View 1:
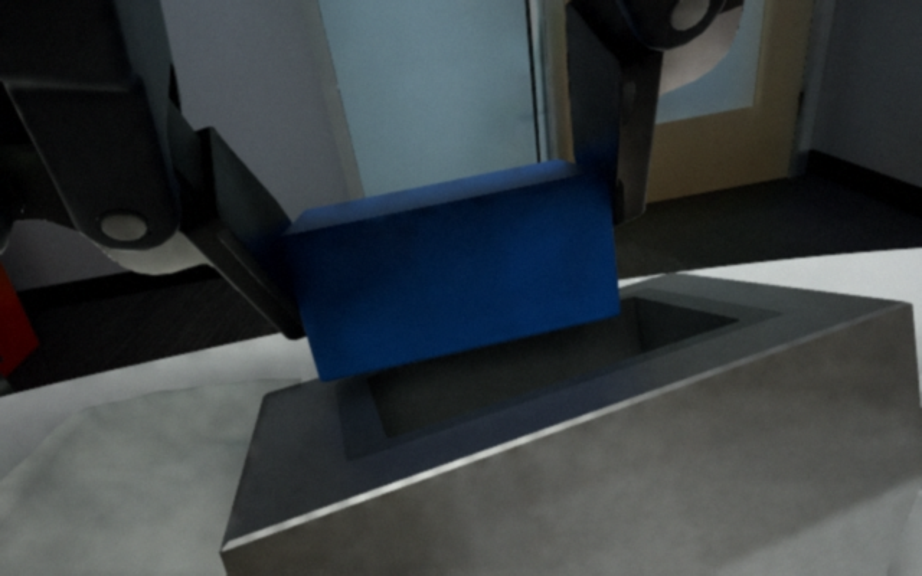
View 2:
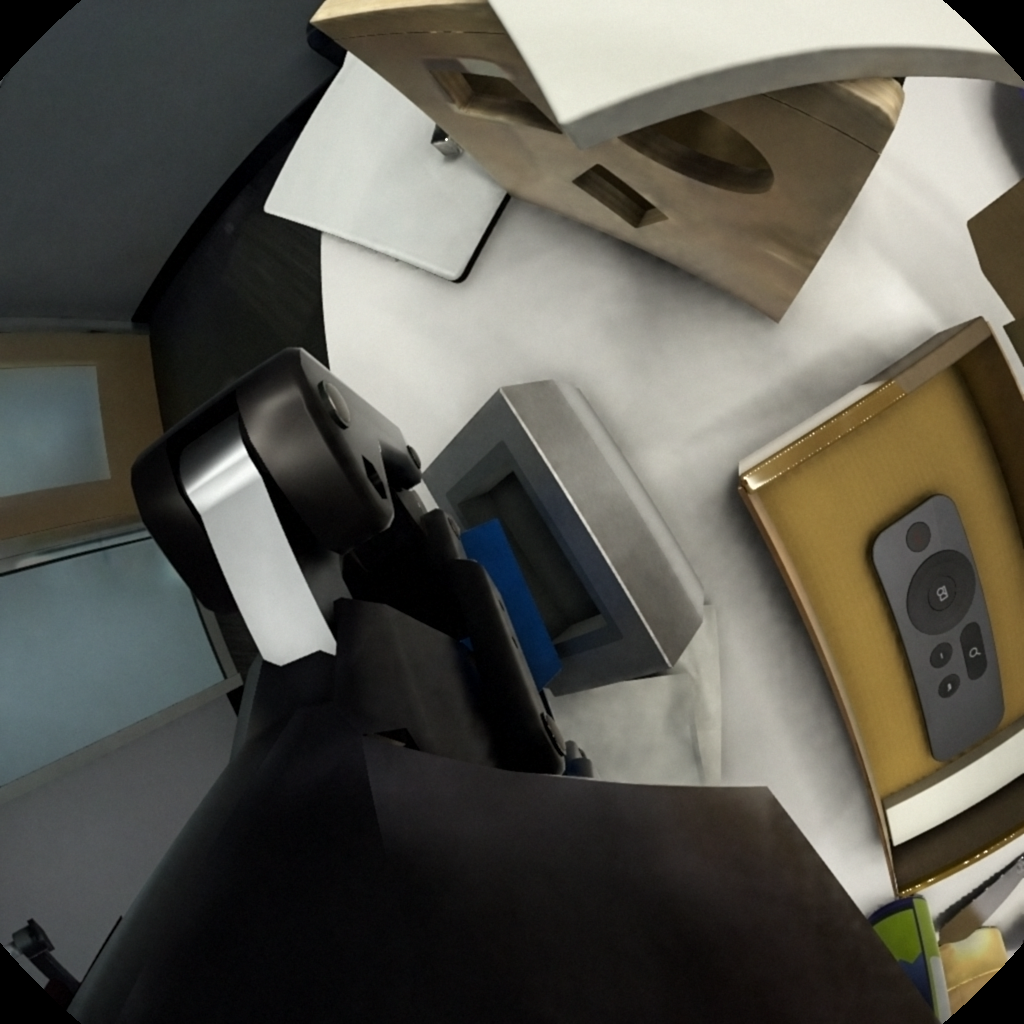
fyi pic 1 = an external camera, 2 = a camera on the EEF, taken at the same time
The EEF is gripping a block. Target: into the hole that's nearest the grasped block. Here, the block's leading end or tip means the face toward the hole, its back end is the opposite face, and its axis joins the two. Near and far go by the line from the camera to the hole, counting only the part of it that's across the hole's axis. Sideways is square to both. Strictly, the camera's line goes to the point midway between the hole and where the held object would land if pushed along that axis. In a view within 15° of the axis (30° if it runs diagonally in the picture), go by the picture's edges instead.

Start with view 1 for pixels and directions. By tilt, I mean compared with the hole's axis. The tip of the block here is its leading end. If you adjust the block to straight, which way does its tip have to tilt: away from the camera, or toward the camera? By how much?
Toward the camera, 9 degrees

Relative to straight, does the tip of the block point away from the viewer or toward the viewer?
away

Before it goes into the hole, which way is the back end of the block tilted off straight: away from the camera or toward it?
The back end is tilted 9° toward the camera.

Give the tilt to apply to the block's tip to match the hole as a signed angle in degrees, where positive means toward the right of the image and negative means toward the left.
+3°

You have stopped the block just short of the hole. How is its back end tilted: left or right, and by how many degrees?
Right, 3°

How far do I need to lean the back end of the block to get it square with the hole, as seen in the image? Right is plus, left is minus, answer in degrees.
-3°

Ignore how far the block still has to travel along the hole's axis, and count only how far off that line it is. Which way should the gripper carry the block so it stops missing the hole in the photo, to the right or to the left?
It should carry it to the right.

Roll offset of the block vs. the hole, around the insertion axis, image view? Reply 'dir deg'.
cw 10

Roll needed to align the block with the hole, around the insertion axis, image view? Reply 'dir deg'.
ccw 10

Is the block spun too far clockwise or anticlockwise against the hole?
clockwise

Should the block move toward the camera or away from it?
toward

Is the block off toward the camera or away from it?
away
